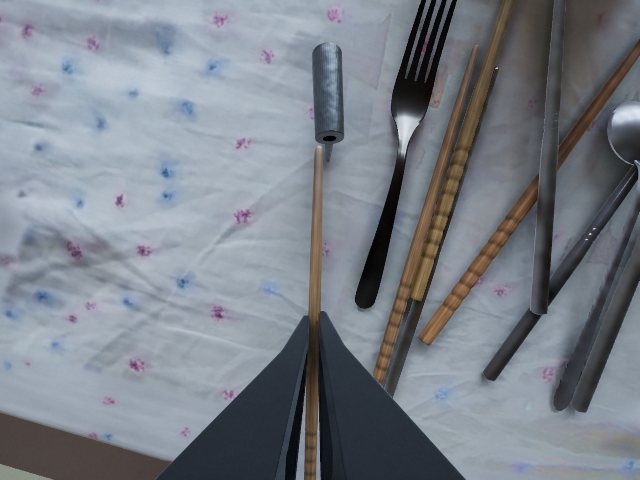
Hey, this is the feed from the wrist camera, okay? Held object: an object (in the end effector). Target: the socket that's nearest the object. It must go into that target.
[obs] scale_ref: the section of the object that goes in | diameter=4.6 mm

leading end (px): (318, 146)
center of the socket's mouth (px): (329, 138)
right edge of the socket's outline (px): (336, 138)
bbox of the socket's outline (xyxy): [322, 135, 336, 141]
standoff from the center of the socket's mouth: 0.005 m
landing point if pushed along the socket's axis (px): (318, 134)
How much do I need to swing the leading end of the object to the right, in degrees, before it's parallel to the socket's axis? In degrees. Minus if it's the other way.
-4.1
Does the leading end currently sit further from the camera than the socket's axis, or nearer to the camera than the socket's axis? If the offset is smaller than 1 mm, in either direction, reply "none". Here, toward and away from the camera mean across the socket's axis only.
nearer
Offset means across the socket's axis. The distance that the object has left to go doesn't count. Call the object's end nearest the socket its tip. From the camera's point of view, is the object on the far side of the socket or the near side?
The near side
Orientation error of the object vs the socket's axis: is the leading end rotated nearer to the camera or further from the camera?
nearer
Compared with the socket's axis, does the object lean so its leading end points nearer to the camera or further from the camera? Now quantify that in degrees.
4.4° nearer
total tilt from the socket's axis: 6.0°
